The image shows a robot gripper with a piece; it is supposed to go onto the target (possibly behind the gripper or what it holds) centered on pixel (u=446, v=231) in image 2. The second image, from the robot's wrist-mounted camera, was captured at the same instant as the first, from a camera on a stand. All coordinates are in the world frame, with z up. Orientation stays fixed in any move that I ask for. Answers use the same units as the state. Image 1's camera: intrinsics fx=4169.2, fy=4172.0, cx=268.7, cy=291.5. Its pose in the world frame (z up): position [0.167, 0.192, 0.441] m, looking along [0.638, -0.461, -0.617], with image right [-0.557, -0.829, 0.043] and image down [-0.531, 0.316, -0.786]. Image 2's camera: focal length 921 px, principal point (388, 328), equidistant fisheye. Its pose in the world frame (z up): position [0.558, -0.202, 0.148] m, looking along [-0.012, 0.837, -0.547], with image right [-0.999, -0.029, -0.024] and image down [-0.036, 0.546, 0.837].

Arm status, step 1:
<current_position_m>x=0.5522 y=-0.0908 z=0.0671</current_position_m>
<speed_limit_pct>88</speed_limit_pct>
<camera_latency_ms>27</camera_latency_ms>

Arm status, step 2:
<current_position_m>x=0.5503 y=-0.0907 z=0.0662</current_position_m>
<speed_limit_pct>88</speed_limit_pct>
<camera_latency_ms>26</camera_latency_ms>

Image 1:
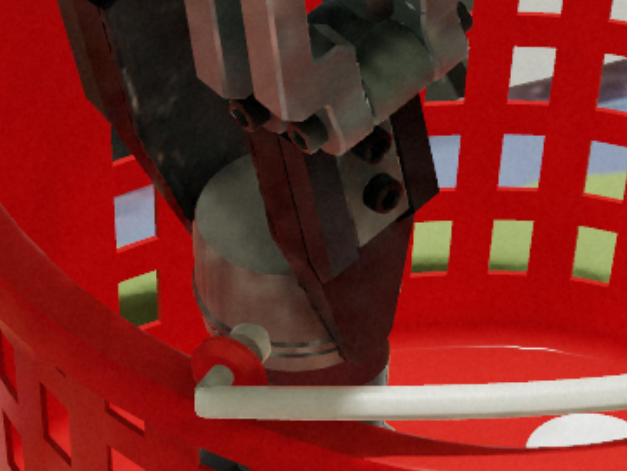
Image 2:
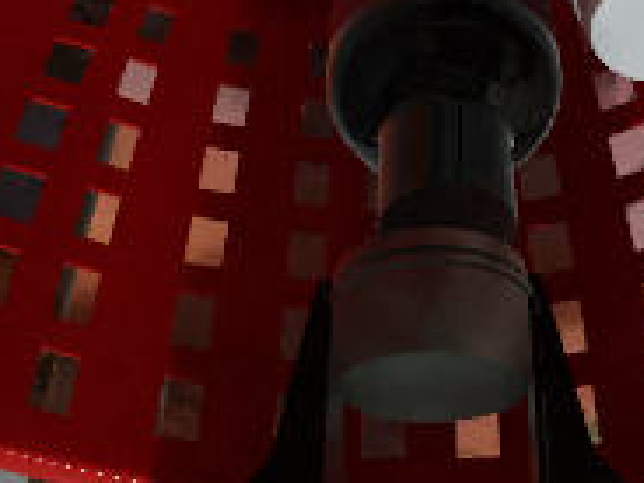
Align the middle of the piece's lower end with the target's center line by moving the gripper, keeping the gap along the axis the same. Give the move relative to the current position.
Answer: x=-0.0024 y=-0.0017 z=0.0000
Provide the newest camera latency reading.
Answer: 26 ms
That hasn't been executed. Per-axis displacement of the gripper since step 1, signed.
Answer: x=-0.0019 y=0.0001 z=-0.0009
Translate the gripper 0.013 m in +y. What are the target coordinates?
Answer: x=0.5503 y=-0.0777 z=0.0662
